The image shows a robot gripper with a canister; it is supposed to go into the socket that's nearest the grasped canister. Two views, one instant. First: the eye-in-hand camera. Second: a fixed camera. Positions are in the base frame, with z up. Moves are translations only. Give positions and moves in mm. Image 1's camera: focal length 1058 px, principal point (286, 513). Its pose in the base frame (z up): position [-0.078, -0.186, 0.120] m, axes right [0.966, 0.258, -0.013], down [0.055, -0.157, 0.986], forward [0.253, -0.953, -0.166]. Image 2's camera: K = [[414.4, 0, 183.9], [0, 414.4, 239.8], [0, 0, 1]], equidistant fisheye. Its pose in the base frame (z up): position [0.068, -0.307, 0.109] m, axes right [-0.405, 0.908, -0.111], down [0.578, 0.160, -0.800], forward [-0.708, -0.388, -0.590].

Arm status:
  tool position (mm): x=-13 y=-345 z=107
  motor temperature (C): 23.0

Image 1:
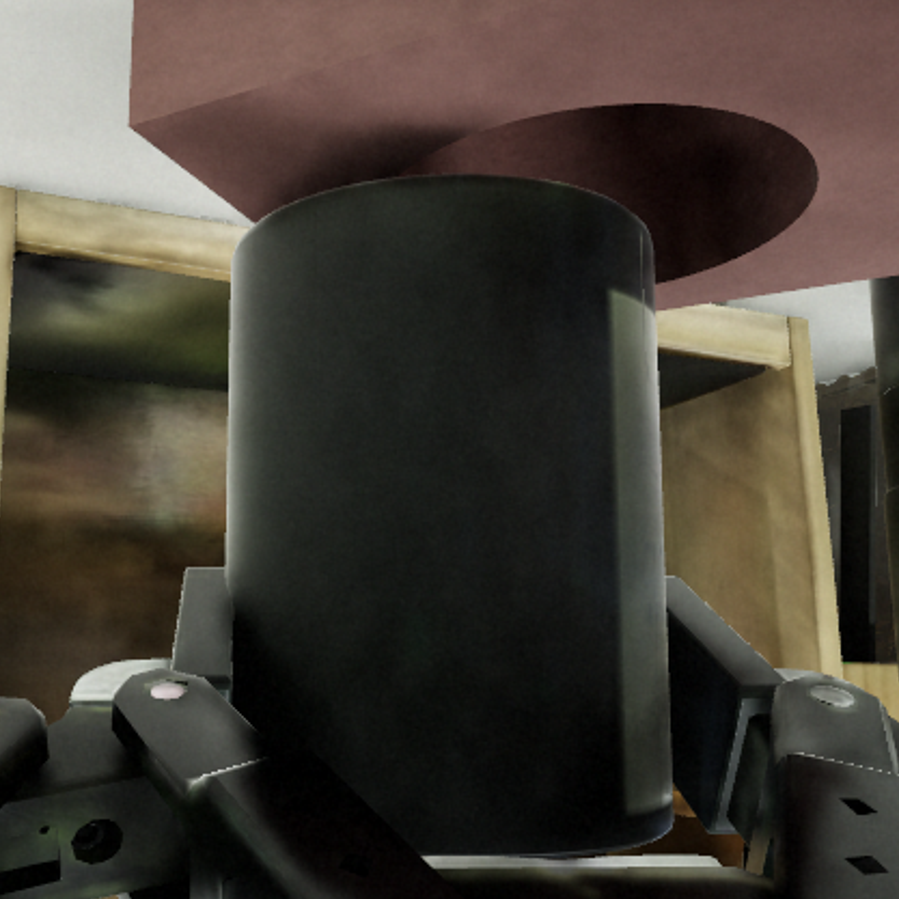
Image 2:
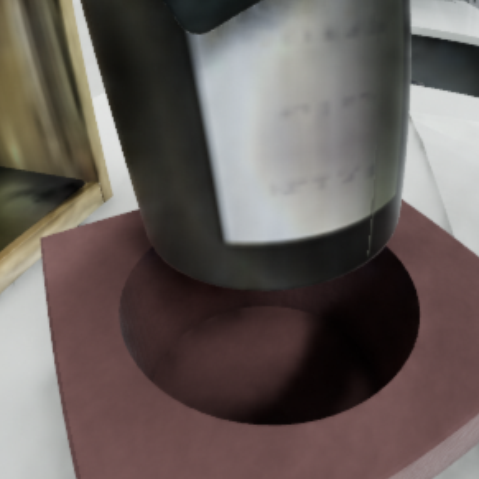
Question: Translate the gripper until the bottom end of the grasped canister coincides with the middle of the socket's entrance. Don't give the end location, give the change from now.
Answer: x=22 y=6 z=-6

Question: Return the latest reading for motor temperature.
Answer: 23.0 C
